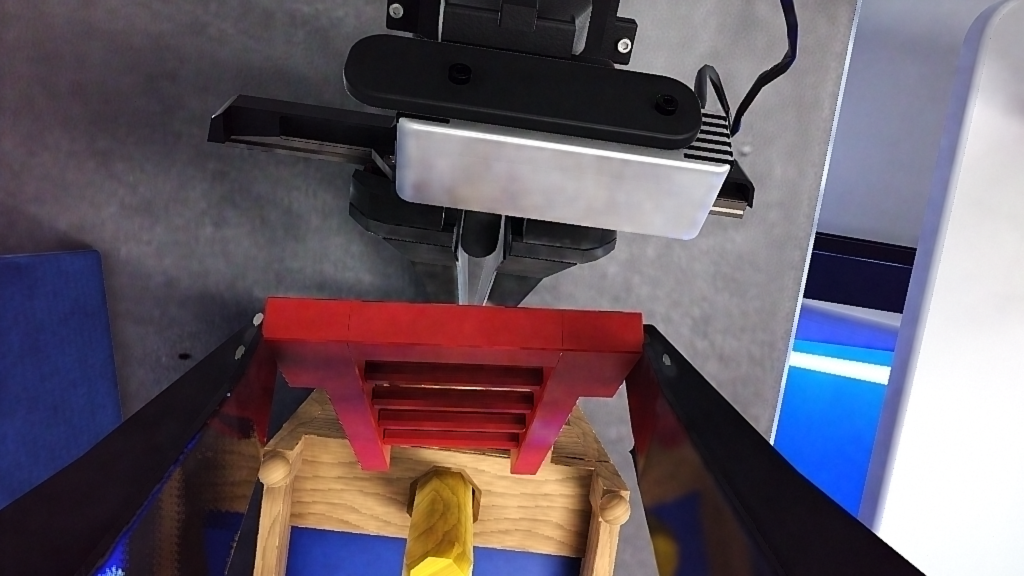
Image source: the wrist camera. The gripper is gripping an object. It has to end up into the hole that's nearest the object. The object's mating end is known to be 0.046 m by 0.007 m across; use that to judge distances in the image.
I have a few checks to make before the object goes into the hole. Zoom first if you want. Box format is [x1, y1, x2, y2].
[210, 146, 640, 576]
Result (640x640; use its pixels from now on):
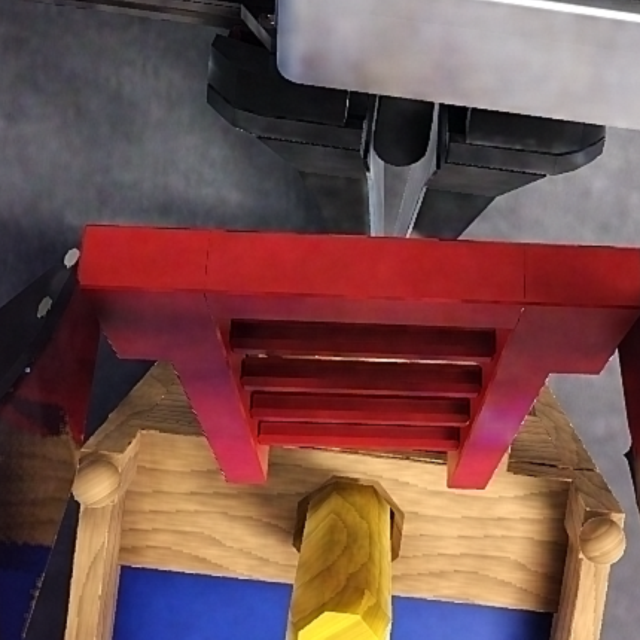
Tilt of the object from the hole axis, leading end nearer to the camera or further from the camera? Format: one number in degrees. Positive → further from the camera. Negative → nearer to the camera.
+30
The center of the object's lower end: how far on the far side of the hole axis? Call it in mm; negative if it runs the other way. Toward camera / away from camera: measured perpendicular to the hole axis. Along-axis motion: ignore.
+0.1
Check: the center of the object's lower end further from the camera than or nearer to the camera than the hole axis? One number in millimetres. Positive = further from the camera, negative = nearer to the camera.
+0.1
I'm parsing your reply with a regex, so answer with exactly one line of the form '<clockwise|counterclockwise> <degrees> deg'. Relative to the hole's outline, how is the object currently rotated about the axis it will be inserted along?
counterclockwise 5 deg
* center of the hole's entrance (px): (362, 431)
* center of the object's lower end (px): (357, 472)
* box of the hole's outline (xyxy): [238, 394, 483, 467]
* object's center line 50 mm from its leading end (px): (361, 399)
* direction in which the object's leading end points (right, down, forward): [-0.08, 0.42, 0.91]
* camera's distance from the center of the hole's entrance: 24.0 cm
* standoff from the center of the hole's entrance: 26.4 mm
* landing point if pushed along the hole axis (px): (360, 431)
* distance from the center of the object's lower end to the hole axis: 0.3 mm
